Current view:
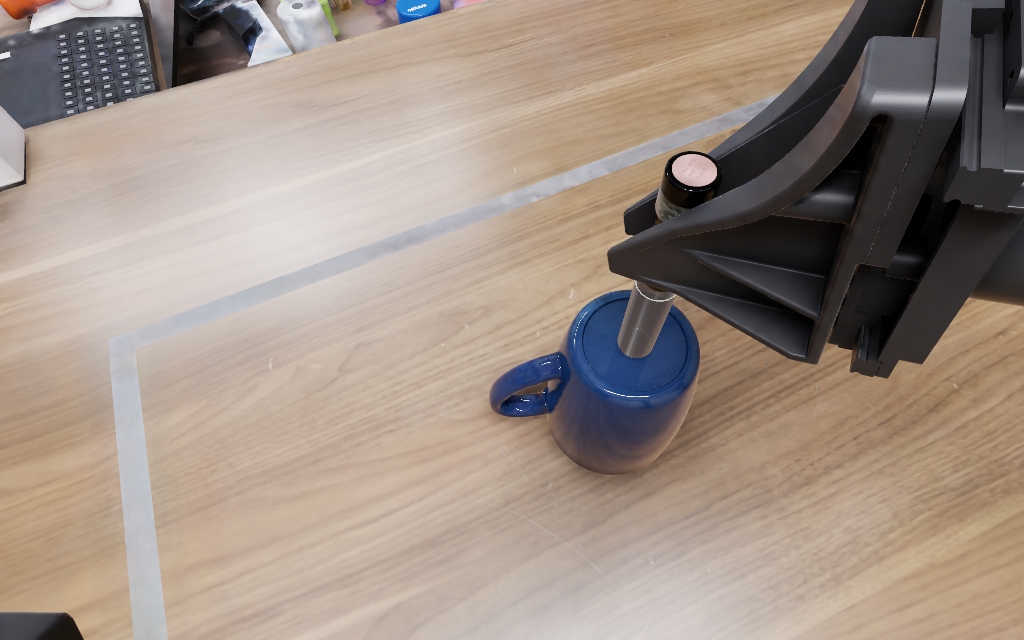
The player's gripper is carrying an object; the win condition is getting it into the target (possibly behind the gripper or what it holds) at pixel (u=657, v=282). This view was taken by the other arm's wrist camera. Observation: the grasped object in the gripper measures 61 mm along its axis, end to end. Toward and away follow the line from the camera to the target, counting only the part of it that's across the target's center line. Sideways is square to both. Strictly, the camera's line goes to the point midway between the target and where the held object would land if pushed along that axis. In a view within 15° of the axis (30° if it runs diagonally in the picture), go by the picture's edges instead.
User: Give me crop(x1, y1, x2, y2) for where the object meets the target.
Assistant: crop(580, 180, 750, 350)
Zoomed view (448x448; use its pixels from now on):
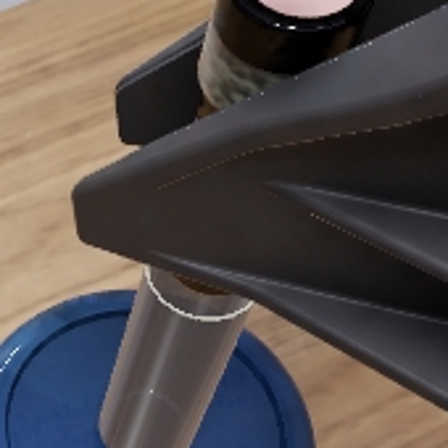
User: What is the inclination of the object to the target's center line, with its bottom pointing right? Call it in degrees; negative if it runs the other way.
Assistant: 2
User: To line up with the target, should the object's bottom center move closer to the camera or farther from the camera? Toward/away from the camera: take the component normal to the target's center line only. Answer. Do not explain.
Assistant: farther
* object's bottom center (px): (213, 255)
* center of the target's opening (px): (204, 269)
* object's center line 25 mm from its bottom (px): (244, 155)
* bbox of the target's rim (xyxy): [149, 224, 259, 316]
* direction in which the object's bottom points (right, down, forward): [0.05, 0.50, 0.86]
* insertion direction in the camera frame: [0.02, 0.49, 0.87]
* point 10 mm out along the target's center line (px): (217, 234)
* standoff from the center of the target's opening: 7 mm
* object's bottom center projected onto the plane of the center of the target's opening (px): (203, 280)
